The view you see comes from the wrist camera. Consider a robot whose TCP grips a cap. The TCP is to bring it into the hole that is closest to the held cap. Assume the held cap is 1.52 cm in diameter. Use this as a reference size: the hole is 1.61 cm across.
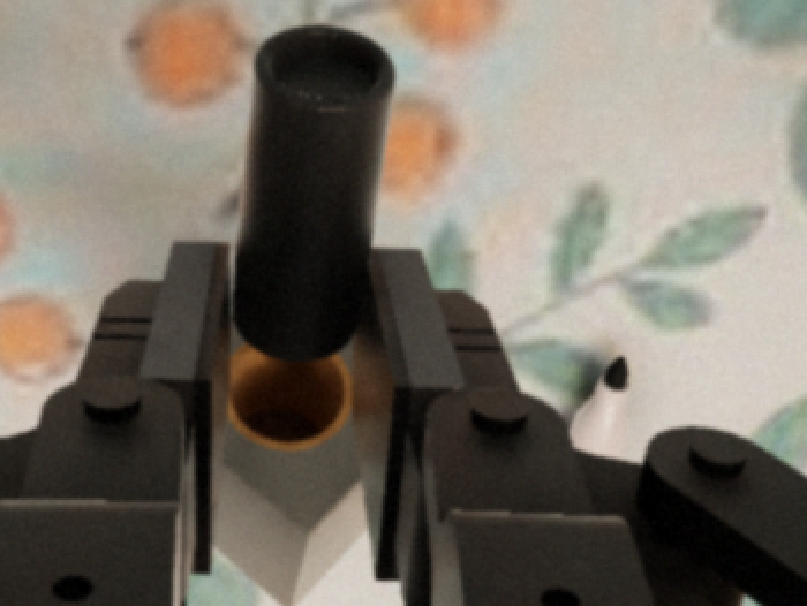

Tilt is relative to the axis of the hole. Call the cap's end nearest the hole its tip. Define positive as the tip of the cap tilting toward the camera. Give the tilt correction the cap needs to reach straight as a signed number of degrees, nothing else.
-10

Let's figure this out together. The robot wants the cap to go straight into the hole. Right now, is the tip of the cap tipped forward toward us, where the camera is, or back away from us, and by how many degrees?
Forward toward us, 10 degrees.

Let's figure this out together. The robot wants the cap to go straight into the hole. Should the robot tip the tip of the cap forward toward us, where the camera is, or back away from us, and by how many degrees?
Back away from us, 10 degrees.

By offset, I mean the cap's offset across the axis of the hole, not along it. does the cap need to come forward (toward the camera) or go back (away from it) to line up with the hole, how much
back, 2.0 mm
